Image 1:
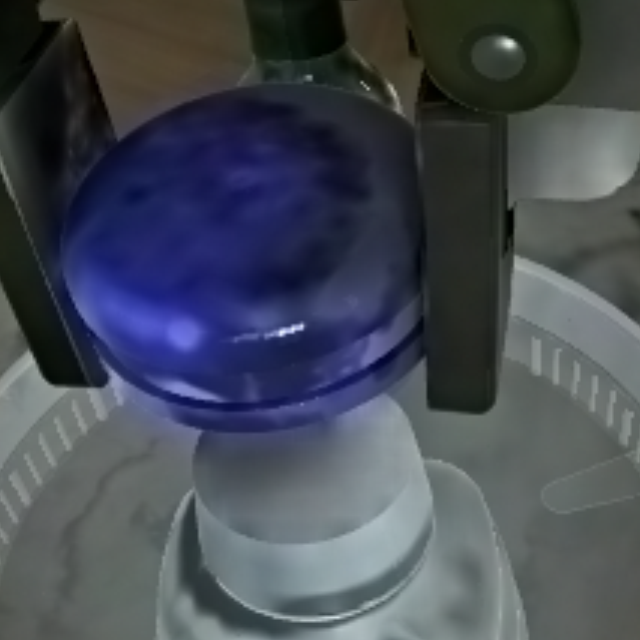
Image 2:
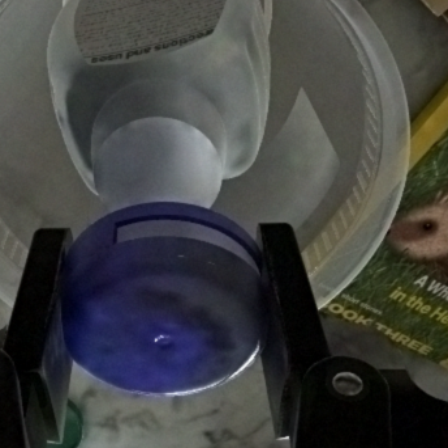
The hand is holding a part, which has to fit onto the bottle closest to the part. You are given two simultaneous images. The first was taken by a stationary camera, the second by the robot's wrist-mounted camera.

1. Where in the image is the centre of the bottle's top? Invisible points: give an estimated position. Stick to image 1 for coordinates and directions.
(302, 452)
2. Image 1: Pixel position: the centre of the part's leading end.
(270, 287)
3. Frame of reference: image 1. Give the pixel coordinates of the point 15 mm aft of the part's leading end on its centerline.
(244, 185)
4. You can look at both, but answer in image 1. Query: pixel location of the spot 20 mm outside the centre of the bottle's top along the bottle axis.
(281, 345)
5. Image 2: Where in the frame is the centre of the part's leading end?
(164, 281)
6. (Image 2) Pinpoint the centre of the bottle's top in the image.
(157, 177)
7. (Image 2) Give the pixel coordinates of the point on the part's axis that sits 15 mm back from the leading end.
(164, 339)
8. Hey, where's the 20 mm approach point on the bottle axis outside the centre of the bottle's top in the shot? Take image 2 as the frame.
(156, 226)
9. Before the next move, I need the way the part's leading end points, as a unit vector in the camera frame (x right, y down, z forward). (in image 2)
[0.00, -0.71, 0.70]
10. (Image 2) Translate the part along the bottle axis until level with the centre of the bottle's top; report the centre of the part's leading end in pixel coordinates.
(165, 193)
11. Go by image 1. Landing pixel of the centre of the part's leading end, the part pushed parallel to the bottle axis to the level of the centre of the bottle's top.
(308, 478)
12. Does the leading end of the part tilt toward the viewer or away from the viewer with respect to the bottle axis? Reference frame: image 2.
toward
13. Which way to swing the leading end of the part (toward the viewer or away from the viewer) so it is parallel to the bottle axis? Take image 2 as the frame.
away
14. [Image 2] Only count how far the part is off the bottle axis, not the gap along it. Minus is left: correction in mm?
-2 mm
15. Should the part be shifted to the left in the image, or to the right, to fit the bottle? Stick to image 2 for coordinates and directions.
It should be shifted to the left.
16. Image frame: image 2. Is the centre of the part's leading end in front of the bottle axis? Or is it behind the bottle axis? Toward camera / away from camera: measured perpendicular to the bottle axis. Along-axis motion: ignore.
behind
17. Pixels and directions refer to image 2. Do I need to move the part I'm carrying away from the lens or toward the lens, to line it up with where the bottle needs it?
I need to move it toward the lens.
